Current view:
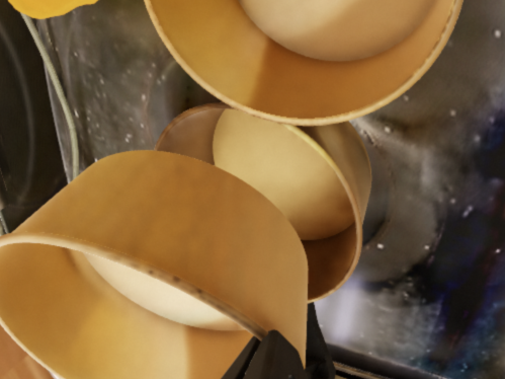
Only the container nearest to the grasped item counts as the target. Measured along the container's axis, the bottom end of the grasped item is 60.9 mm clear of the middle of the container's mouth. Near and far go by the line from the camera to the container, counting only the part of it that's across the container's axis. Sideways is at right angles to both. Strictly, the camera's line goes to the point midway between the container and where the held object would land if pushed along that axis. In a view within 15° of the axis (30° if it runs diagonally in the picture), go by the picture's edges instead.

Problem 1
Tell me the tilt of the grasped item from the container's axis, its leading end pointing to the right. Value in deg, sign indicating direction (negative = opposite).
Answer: -15

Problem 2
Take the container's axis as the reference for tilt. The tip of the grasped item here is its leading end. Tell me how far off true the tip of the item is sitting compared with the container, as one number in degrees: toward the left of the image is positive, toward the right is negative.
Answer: 15°

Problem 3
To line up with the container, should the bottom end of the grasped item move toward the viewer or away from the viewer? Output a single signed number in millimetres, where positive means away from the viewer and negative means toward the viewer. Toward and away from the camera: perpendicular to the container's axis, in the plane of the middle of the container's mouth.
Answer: 15.1

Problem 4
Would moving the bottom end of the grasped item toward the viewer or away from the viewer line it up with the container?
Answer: away

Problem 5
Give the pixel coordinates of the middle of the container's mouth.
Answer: (244, 217)

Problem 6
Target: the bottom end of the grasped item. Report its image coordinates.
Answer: (181, 254)

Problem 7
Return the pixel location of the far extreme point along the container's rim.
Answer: (197, 265)

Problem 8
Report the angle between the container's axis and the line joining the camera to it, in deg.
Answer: 46

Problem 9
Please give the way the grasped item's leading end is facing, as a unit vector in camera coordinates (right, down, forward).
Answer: [0.26, -0.51, 0.82]

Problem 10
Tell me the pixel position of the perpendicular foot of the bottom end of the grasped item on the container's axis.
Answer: (186, 281)

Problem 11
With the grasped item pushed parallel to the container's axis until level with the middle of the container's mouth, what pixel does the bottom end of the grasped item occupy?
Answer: (243, 190)

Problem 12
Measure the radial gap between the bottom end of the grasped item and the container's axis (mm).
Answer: 18.6
